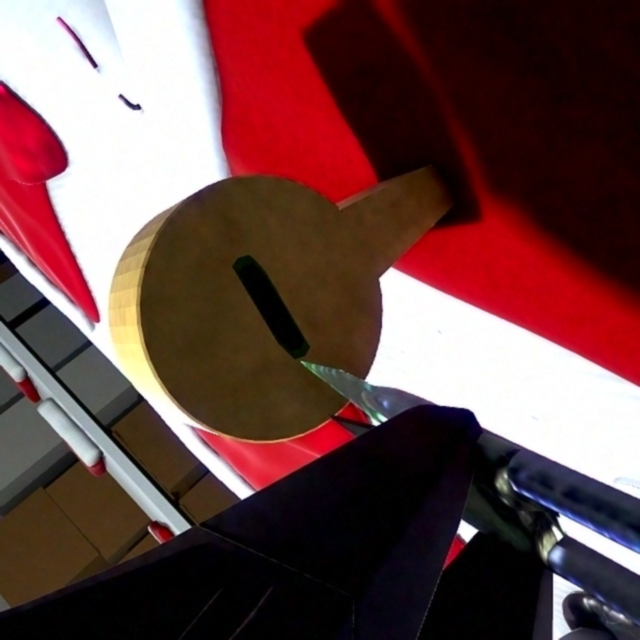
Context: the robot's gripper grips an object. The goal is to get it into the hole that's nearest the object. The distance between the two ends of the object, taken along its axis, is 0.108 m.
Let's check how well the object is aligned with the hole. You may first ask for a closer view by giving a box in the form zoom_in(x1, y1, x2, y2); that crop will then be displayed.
zoom_in(130, 220, 500, 590)
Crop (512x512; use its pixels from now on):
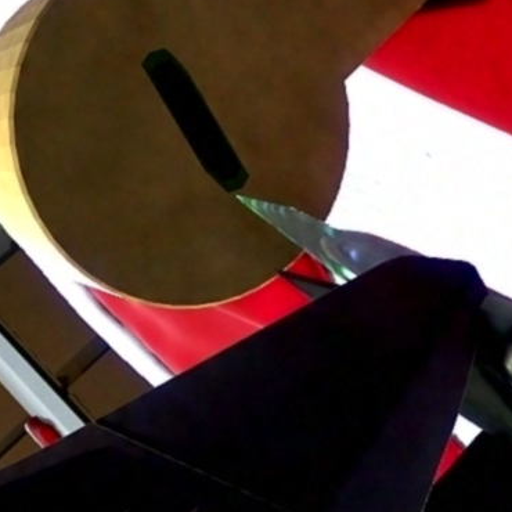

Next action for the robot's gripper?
Swing the object's back end 10° up in the image and 2° away from the camera, pivoting on its leading end. Move the object 17 mm up in the image and 9 mm towards the camera. Then guide it straight in.
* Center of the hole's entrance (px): (196, 122)
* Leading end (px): (253, 231)
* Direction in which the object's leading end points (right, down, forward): [-0.43, -0.15, 0.89]
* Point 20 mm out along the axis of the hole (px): (259, 116)
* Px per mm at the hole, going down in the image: 6.5
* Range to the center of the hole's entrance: 14.5 cm
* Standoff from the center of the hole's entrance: 2 mm
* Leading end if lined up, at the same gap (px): (202, 121)
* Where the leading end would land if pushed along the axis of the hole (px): (248, 230)
